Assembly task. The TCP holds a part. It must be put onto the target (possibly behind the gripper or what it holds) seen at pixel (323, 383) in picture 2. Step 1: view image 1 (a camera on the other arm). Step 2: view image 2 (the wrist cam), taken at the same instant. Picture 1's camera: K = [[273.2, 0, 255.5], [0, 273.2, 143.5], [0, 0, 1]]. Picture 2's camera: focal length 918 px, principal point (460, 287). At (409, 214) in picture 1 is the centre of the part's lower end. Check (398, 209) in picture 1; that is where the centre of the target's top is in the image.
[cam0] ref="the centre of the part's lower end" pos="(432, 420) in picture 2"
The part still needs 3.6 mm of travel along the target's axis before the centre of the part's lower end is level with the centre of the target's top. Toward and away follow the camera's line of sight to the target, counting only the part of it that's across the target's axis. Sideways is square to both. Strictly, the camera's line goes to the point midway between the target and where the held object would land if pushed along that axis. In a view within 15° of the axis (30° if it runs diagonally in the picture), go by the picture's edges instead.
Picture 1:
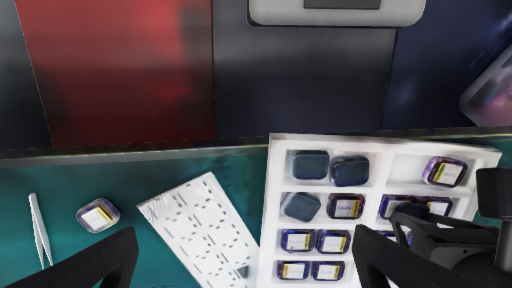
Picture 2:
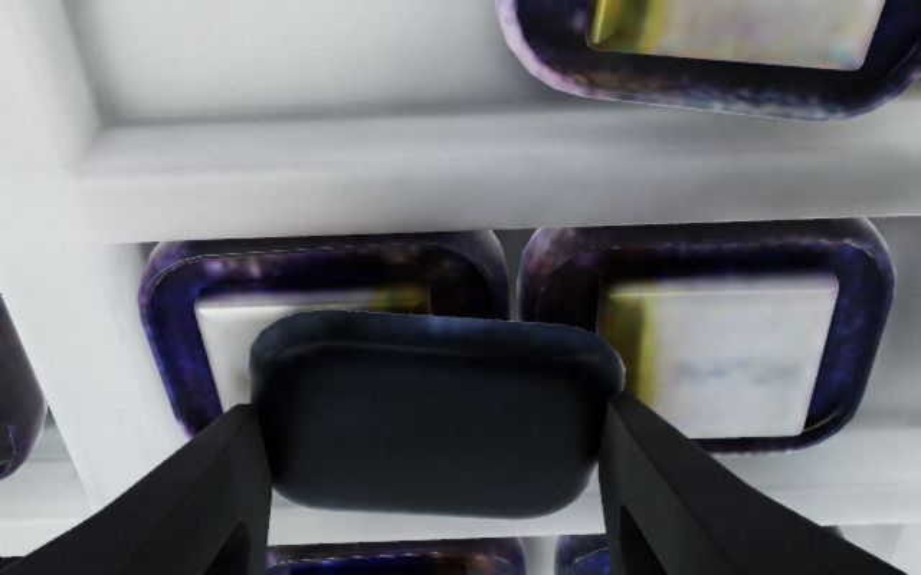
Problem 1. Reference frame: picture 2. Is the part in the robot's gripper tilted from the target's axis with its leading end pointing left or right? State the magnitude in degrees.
Left, 1.2 degrees

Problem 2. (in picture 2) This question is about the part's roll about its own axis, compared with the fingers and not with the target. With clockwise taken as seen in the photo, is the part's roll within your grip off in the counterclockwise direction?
No

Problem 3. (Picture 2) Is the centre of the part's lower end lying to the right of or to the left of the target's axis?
Right

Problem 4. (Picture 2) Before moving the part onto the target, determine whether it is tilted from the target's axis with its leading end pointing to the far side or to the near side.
Near side

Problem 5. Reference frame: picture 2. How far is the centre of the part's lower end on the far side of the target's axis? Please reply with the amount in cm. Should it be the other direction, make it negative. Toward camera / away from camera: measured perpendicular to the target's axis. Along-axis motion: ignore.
0.2

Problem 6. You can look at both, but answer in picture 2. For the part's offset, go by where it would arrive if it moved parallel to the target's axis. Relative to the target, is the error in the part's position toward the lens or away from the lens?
Away from the lens

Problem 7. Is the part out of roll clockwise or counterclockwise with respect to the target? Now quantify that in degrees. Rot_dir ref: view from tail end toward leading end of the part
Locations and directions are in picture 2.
Clockwise, 9.0 degrees

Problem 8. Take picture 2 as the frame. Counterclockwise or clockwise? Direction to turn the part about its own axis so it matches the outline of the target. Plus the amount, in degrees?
Counterclockwise, 9.0 degrees

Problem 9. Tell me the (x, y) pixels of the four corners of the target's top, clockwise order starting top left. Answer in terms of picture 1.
(389, 200), (411, 201), (406, 218), (384, 218)

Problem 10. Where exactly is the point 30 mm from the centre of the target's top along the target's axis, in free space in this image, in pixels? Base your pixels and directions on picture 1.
(411, 225)

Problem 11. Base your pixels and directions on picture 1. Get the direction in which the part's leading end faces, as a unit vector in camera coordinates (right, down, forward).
[-0.03, -0.50, 0.87]

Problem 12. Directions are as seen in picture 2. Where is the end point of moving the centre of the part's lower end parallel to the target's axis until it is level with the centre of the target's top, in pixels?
(432, 401)

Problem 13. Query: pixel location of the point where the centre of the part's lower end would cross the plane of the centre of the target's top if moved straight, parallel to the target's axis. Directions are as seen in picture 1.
(407, 212)
